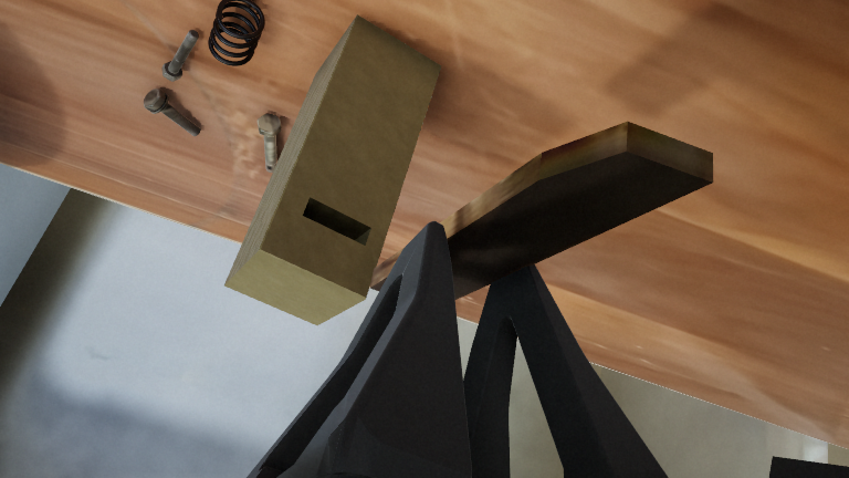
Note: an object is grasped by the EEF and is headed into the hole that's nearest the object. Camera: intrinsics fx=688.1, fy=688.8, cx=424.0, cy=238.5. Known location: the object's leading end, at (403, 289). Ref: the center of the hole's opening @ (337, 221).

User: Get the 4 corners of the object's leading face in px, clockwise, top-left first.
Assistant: (372, 268), (436, 291), (433, 310), (368, 288)
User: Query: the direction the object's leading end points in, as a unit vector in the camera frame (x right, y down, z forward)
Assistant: [-0.47, 0.31, 0.83]
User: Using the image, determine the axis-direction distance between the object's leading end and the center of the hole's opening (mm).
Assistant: 17.7
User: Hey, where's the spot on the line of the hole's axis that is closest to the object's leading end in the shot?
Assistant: (360, 202)
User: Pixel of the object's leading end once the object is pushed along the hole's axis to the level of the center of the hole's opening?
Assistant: (377, 303)
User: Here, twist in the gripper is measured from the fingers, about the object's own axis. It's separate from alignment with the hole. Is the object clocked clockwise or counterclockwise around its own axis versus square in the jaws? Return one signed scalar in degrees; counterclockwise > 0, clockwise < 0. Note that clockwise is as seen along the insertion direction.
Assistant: 6
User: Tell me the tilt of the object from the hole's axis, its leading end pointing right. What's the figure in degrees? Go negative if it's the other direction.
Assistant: 1
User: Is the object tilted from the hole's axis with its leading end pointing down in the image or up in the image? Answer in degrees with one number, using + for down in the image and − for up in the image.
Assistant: 1
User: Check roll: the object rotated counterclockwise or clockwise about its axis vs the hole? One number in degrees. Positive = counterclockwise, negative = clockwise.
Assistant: 6
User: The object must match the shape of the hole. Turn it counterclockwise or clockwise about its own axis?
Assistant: Clockwise
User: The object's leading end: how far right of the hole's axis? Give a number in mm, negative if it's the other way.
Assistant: 14.0
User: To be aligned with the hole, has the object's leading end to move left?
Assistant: Yes
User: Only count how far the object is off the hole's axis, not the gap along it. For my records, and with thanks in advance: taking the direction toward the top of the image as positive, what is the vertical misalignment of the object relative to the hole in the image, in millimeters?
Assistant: -24.2 mm
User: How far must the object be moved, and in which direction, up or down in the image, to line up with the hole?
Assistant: 24.2 mm up
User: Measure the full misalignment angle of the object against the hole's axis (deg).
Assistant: 1
